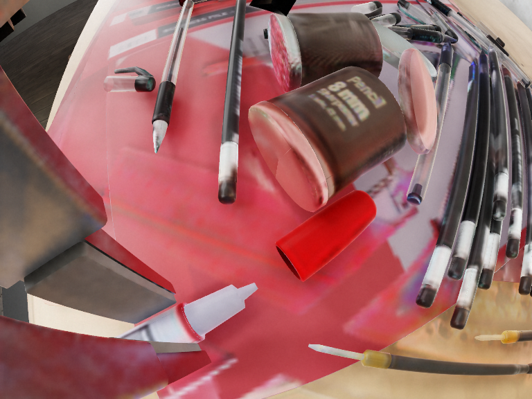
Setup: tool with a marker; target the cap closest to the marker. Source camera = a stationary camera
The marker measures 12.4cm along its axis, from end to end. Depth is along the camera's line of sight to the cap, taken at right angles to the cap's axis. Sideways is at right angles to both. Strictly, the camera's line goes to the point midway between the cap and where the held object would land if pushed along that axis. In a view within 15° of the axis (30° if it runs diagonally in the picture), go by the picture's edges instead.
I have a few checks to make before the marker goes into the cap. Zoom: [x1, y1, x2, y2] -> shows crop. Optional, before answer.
[180, 220, 340, 380]
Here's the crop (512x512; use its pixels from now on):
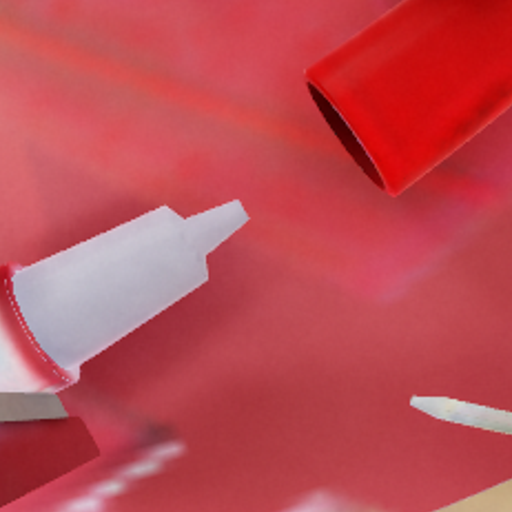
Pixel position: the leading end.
[243, 209]
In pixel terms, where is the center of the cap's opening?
[345, 136]
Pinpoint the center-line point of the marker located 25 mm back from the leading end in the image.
[37, 321]
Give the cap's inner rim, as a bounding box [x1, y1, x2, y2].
[307, 81, 385, 190]
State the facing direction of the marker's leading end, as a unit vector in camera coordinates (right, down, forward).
[0.86, -0.48, 0.17]
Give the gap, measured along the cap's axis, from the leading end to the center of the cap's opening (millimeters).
12.8 mm
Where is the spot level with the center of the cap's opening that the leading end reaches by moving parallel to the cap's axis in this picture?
[345, 139]
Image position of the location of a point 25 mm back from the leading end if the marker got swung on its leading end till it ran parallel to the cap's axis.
[47, 335]
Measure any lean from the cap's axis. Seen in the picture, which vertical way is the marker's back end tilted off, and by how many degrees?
Up, 4°
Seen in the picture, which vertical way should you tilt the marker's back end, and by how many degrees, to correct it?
Down, 4°
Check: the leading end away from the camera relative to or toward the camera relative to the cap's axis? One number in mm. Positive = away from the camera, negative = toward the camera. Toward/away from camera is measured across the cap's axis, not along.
1.9
